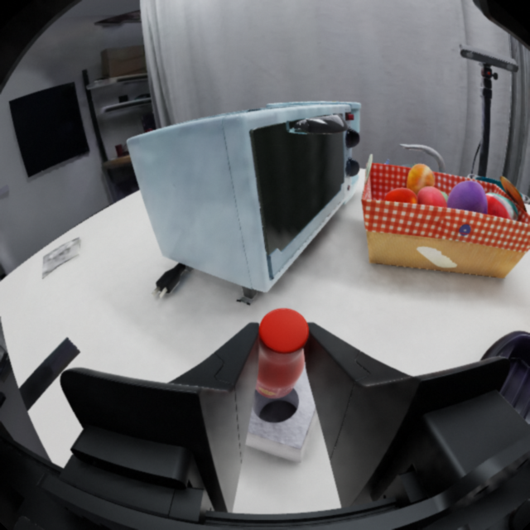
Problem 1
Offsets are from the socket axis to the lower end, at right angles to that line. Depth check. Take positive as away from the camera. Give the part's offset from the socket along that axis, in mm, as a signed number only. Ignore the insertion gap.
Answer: +14.5
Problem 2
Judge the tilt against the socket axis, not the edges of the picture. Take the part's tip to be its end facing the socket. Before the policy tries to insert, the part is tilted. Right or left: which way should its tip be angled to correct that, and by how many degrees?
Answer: Right, 5 degrees
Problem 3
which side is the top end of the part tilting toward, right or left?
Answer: right
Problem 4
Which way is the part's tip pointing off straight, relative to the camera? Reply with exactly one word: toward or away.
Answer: away
